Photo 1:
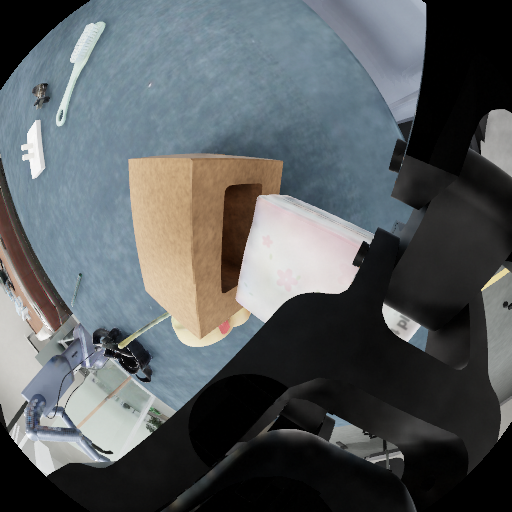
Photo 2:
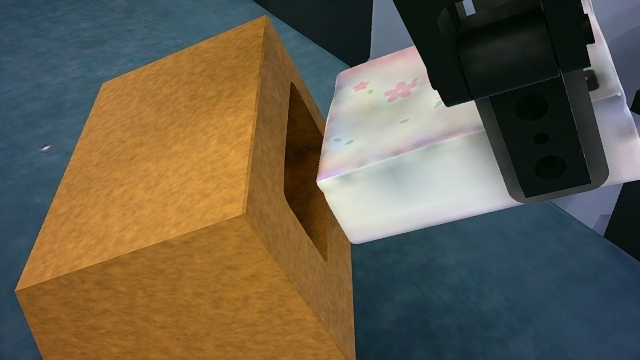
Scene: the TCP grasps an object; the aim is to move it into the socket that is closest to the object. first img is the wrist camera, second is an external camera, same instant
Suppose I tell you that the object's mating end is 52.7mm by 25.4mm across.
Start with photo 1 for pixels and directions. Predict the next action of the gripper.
Swing the object's rear end 7° toward the top of the picture, pivoting on its leading end. Turn it 3° counterclockwise, as seen from its rear end. Then guide it straight in.
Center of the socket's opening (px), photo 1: (241, 239)
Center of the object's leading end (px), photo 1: (258, 247)
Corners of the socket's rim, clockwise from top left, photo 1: (223, 186), (262, 181), (253, 275), (220, 296)
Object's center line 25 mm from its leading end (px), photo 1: (304, 273)
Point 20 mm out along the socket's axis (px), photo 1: (275, 253)
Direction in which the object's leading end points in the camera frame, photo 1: [-0.76, -0.46, 0.45]
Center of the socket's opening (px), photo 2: (307, 164)
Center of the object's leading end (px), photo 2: (340, 153)
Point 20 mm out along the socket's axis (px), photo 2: (372, 142)
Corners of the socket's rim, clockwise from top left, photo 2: (289, 75), (326, 141), (327, 265), (282, 196)
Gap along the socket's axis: 10.4 mm
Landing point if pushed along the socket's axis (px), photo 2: (307, 164)
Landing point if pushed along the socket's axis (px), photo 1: (240, 240)
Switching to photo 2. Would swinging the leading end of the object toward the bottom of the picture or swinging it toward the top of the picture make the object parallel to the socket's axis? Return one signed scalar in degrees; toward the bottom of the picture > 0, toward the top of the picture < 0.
3
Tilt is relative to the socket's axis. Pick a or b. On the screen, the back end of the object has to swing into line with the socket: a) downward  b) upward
b
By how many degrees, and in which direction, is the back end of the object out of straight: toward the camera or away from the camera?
7°, toward the camera
